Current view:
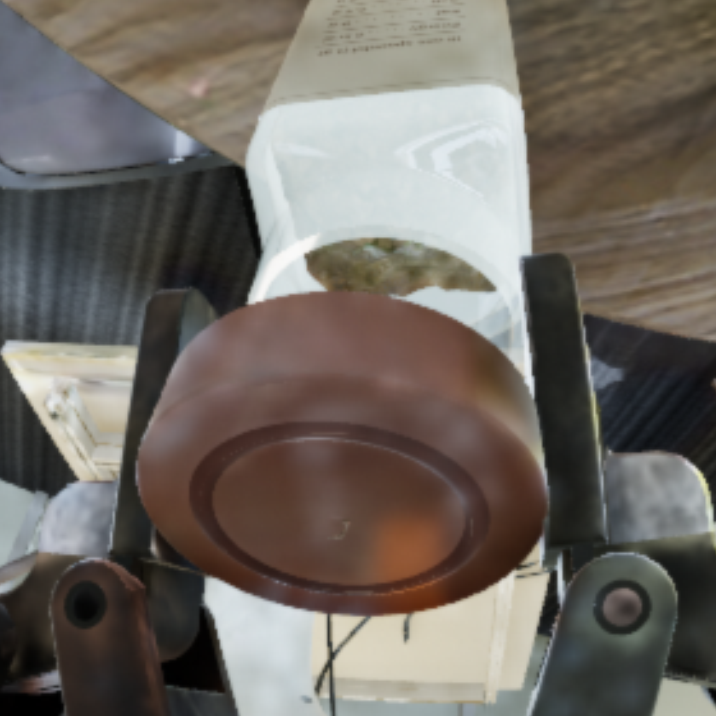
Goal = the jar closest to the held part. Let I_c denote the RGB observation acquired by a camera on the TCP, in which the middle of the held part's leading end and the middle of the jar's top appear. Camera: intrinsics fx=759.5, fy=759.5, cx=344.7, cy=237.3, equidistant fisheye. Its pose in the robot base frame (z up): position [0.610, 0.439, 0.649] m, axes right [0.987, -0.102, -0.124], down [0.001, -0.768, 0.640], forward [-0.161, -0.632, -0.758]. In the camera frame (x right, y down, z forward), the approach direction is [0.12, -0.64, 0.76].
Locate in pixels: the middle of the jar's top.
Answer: [385, 335]
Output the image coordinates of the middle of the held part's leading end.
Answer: [348, 437]
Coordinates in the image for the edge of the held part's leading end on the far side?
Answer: [336, 540]
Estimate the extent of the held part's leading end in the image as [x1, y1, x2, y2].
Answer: [166, 289, 538, 541]
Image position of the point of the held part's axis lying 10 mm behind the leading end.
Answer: [339, 505]
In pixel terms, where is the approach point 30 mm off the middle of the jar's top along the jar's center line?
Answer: [360, 531]
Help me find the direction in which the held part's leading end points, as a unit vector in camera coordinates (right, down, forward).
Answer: [0.10, -0.55, 0.83]
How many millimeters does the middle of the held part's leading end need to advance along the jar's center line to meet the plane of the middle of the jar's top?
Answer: 18.9 mm
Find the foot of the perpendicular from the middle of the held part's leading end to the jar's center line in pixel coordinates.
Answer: [371, 450]
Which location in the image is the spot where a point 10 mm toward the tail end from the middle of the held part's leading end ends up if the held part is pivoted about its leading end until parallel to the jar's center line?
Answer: [337, 510]
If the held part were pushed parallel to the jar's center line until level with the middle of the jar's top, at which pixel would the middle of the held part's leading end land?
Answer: [365, 322]
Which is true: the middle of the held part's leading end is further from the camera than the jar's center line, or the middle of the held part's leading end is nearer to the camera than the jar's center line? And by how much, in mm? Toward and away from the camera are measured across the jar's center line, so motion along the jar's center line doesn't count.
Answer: 2.0 mm nearer
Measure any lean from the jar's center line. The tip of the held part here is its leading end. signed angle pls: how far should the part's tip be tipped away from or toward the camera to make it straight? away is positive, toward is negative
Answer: -7°
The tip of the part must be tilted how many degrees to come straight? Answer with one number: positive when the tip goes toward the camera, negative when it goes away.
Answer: +7°
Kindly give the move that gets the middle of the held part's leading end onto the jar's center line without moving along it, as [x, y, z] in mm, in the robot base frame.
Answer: [2.5, -2.5, 0.0]
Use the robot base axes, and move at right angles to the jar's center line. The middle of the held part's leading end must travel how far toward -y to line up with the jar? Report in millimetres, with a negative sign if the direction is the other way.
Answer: 2.5
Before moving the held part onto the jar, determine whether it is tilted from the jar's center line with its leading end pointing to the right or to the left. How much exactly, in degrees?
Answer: 1 deg left
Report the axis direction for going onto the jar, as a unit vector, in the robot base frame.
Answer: [0.00, 0.00, -1.00]
